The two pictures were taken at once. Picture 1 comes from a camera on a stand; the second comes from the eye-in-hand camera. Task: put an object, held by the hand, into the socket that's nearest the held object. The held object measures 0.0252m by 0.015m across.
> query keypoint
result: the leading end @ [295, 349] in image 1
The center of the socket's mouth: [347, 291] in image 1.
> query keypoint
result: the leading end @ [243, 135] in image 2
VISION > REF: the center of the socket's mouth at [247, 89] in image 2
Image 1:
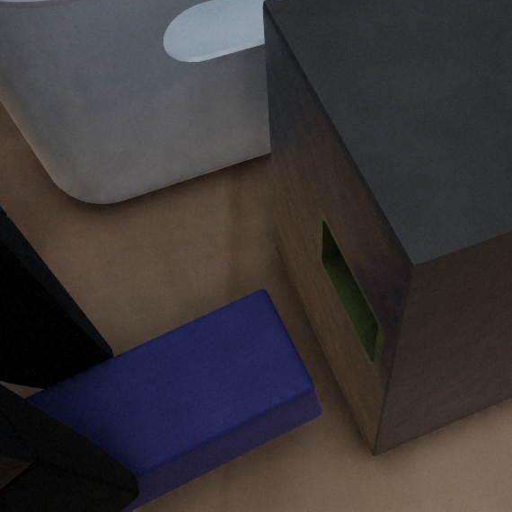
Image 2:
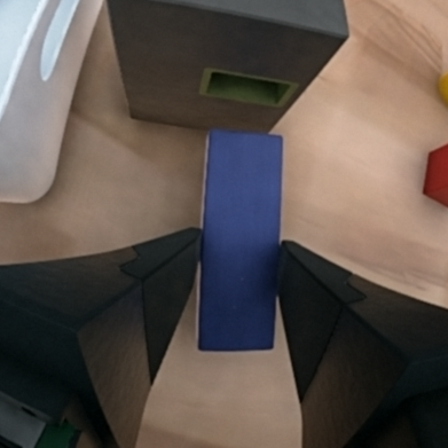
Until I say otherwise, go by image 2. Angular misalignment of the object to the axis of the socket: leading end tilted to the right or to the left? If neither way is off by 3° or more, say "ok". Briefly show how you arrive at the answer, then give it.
Leading end at [243, 135]
50 mm back along its center line: [236, 277]
If it were straight, that would be at [234, 280]
The difference has a component of 1.6 px to the right
At about 3.08 px/mm, that's 1.6 / 3.08 = 0.5 mm
Its rear end leans asin(0.5 / 50) = 1° that way, so its leading end points to the left
Final answer: ok
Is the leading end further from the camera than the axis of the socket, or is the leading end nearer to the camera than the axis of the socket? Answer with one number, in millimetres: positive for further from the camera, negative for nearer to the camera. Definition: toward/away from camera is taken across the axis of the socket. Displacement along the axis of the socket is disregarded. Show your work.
Image 2: leading end at [243, 135], socket at [247, 89]
Image 1: leading end at [295, 349], socket at [347, 291]
Let g be the gap along the axis, d the offset away from image 2's camera, and s the offset to the right in image 2
s ≈ -0.1 mm
In image 2 it looks 16.4 mm out along the axis: 0.88 g + 0.47 d = 16.4
In image 1 it looks 7.7 mm across the axis (down is positive): 0.64 d + 0.77 s = 7.7
Solving: g = 12.1 mm, d = 12.2 mm
Final answer: 12.2
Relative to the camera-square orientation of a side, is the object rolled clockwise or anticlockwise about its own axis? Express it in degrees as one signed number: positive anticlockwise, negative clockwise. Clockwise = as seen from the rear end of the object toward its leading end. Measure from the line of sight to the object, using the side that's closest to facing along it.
-9
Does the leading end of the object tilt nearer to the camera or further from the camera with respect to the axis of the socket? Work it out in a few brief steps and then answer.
If it were straight, the object would be seen about 70° from end-on
It's seen about 78° from end-on
Its rear end leans 78 - 70 = 8° further from the camera, so its leading end points nearer to the camera
Final answer: nearer
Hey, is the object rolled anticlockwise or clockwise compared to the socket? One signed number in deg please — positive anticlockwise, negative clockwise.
3
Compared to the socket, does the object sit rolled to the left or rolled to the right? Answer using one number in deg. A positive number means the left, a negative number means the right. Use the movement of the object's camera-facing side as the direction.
3
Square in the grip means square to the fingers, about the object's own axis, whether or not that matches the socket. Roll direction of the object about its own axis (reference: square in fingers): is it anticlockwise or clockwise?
clockwise
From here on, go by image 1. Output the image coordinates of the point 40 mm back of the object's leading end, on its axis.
[106, 441]
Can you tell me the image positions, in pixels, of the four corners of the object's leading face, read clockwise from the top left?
[264, 284], [315, 386], [325, 415], [277, 319]
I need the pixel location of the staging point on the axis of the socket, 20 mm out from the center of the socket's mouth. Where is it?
[251, 325]
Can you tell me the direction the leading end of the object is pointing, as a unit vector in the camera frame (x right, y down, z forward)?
[0.89, -0.42, 0.20]
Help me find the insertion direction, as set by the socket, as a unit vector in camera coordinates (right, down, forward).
[0.90, -0.31, 0.30]
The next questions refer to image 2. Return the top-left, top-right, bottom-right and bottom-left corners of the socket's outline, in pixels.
[211, 71], [291, 84], [276, 104], [205, 93]
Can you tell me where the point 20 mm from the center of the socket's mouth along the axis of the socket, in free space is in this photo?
[243, 146]
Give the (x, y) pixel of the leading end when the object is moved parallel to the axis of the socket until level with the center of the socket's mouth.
[245, 104]
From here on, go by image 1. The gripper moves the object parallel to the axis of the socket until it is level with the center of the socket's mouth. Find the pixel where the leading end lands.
[350, 329]
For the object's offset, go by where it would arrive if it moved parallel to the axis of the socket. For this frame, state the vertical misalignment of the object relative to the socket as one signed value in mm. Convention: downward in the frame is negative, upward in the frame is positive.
-7.4 mm
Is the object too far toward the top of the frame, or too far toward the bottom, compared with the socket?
Too far toward the bottom
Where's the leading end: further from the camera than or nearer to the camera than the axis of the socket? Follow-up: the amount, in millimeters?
further, 9.5 mm
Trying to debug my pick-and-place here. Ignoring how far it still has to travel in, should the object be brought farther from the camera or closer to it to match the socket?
Closer
